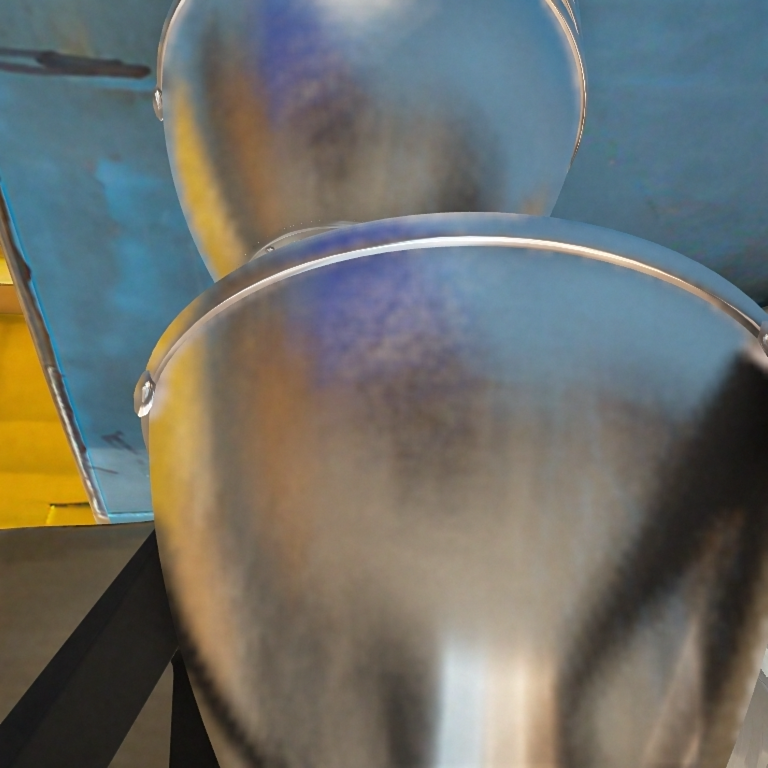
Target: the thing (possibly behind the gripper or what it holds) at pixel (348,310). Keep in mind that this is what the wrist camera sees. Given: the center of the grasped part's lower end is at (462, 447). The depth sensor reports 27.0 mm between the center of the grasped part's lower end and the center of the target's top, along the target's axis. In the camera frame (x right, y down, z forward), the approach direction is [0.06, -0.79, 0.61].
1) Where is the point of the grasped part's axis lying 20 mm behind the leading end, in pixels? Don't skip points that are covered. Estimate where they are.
(463, 616)
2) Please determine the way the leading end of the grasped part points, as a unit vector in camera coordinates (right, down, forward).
[0.05, -0.80, 0.60]
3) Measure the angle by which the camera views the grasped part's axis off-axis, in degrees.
57
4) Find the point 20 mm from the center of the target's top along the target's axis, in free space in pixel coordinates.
(333, 429)
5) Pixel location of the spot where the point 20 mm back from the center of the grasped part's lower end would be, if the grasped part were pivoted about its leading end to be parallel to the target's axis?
(460, 615)
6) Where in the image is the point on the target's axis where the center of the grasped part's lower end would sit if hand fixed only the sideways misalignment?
(328, 477)
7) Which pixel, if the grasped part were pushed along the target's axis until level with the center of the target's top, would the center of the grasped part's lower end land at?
(465, 274)
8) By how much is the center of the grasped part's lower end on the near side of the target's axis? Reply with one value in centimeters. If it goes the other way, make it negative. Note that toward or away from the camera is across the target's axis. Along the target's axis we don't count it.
0.86
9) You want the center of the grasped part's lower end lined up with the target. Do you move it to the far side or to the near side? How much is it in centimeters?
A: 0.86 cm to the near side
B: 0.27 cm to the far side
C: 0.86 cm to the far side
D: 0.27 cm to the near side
C
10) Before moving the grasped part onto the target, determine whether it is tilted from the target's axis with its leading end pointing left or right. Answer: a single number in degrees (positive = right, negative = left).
-1
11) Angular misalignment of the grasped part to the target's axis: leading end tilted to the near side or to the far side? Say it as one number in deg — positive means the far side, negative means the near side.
0
